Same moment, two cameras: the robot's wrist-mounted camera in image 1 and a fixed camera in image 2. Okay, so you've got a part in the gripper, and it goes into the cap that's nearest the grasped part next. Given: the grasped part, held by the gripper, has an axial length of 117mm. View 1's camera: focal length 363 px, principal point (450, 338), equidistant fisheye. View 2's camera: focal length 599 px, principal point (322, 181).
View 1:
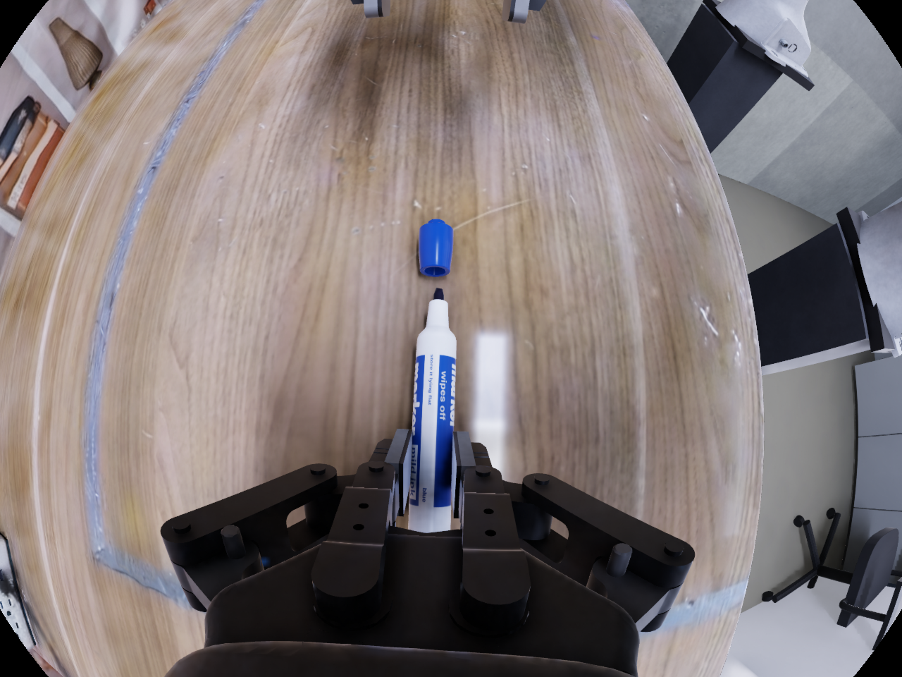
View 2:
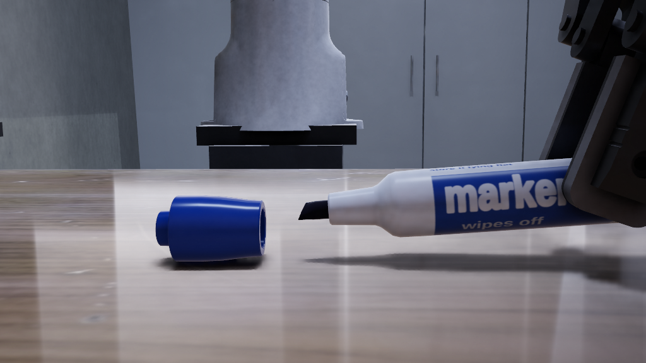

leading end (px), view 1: (438, 286)
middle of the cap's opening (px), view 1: (435, 271)
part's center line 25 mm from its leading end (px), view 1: (435, 335)
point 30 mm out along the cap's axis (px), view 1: (433, 329)
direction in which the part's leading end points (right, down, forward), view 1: [0.03, -0.96, 0.29]
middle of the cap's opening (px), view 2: (262, 228)
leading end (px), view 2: (298, 214)
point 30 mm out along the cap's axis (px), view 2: (372, 228)
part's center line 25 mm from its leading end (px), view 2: (389, 208)
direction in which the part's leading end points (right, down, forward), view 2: [-1.00, 0.07, 0.07]
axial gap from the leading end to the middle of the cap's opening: 10 mm
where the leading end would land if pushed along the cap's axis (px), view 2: (263, 214)
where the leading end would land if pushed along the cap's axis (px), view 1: (438, 268)
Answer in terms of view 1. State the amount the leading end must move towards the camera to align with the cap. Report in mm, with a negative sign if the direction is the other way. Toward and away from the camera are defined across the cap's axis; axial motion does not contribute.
-3
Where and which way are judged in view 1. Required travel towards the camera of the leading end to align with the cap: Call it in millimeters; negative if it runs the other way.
-3
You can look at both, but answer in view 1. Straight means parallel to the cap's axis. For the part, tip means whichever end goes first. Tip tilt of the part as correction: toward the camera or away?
As correction, the tip should be tilted 4° toward the camera.
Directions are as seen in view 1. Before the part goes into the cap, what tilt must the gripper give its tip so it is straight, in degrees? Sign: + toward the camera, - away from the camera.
+4°
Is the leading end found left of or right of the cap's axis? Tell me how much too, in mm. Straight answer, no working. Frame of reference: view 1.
2 mm right
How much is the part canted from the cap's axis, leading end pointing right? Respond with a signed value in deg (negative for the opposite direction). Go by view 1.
1
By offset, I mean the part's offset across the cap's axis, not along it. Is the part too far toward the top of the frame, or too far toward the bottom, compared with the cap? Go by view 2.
Too far toward the top
